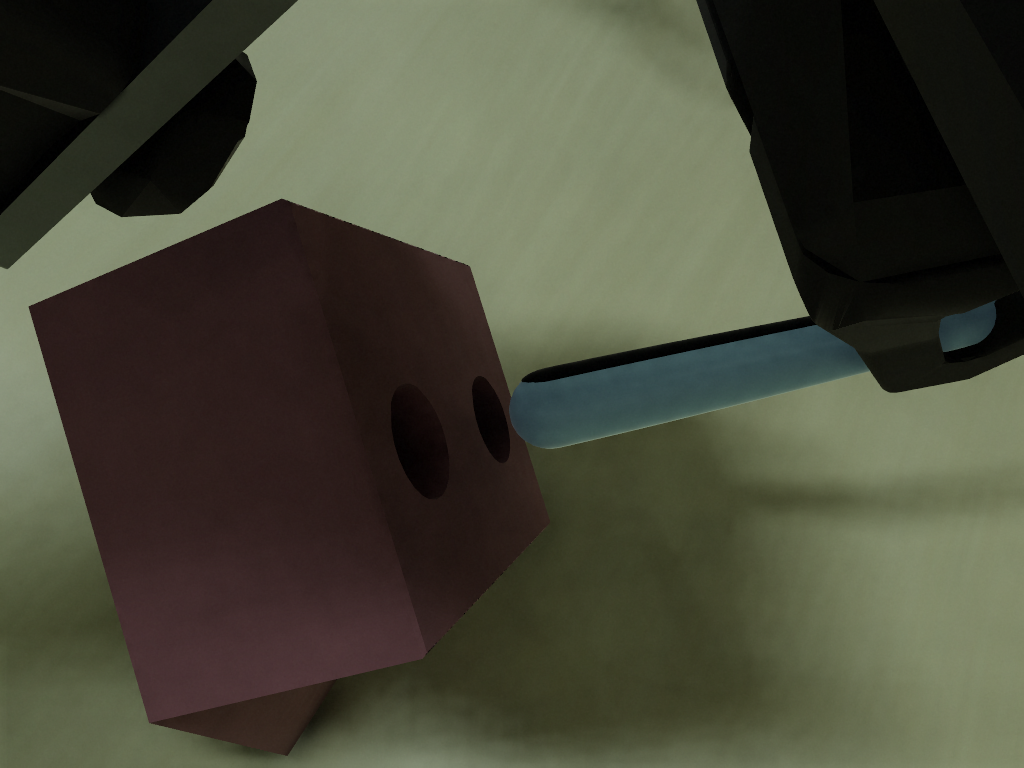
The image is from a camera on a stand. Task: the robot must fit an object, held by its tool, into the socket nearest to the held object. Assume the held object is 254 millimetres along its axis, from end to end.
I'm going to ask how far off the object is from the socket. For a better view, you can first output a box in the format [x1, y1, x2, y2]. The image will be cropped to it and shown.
[390, 170, 850, 630]
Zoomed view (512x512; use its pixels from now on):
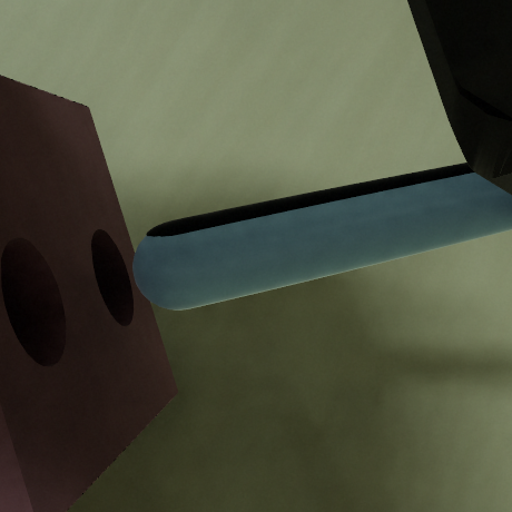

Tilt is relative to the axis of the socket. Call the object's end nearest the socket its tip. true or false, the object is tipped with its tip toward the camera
true

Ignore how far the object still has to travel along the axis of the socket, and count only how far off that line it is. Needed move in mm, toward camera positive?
-8.3 mm

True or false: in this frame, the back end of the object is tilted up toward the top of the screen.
False

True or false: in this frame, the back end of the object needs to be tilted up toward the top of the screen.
True
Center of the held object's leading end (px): (134, 275)
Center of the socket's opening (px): (113, 277)
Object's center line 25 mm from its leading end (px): (302, 241)
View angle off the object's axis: 80.4 degrees
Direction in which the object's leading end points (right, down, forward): [-0.97, 0.20, 0.16]
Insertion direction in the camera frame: [-0.92, 0.30, 0.25]
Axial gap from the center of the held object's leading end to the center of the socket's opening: 5.7 mm
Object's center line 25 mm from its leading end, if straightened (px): (297, 224)
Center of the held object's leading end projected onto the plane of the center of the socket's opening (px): (99, 286)
